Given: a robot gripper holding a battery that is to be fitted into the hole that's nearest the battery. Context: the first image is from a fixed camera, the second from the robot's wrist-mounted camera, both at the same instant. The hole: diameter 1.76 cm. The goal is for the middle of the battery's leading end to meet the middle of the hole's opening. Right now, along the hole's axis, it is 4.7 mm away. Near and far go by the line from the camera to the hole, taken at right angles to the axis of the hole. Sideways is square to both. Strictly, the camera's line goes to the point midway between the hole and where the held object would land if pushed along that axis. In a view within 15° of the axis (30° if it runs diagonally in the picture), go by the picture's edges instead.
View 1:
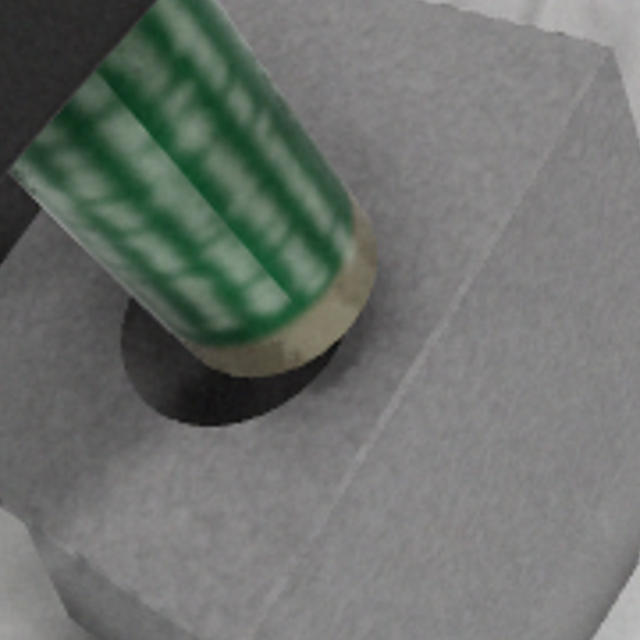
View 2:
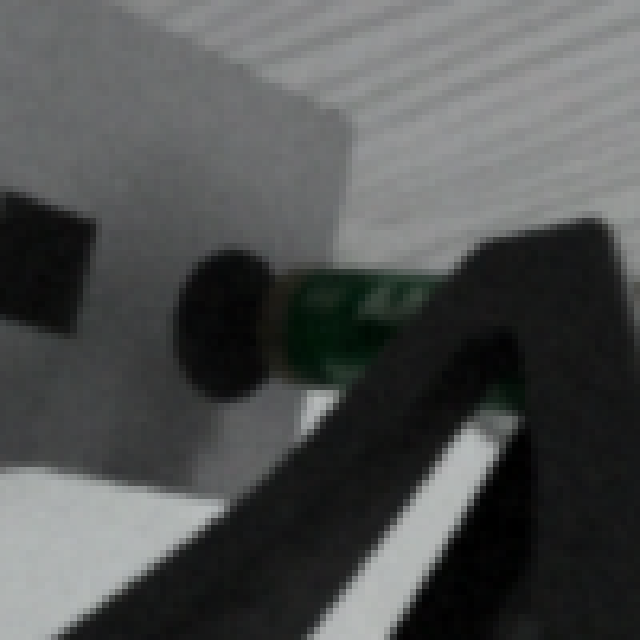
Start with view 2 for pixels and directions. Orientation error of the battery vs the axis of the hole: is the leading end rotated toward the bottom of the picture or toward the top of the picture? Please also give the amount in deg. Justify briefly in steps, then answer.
Leading end at (298, 325)
10 mm back along its center line: (363, 332)
If it were straight, that would be at (365, 330)
The difference has a component of 2.2 px toward the bottom of the picture
At about 9.14 px/mm, that's 2.2 / 9.14 = 0.2 mm
Its back end leans asin(0.2 / 10) = 1° that way, so its leading end points toward the top of the picture
=> 1° up

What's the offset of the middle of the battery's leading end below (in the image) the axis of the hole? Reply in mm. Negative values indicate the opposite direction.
-0.6

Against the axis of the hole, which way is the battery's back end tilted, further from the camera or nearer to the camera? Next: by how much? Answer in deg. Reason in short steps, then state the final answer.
If it were straight, the battery would be seen about 47° from end-on
It's seen about 45° from end-on
Its back end leans 47 - 45 = 2° nearer to the camera, so its leading end points further from the camera
=> 2° nearer

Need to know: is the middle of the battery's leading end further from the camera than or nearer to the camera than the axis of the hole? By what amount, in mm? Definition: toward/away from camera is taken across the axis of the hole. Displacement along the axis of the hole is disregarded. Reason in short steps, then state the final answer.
View 2: leading end at (298, 325), hole at (232, 325)
View 1: leading end at (279, 283), hole at (234, 309)
Let g be the gap along the axis, d the offset away from view 2's camera, and s the offset downward in view 2
s ≈ -0.6 mm
In view 2 it looks 7.4 mm out along the axis: 0.69 g + 0.72 d = 7.4
In view 1 it looks -0.6 mm out along the axis: 0.64 g - 0.67 d - 0.38 s = -0.6
Solving: g = 4.7 mm, d = 5.7 mm
=> 5.7 mm further
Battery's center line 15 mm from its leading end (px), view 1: (166, 150)
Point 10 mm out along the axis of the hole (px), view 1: (169, 232)
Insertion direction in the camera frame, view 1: [0.35, 0.55, 0.76]
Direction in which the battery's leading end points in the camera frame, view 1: [0.39, 0.53, 0.75]
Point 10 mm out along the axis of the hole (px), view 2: (297, 330)
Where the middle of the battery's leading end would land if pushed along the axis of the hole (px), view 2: (268, 323)
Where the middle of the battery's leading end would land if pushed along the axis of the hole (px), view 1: (307, 319)

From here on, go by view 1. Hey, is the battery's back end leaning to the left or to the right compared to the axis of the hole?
Left

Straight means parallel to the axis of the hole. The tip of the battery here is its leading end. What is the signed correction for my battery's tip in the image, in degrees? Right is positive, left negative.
-2°
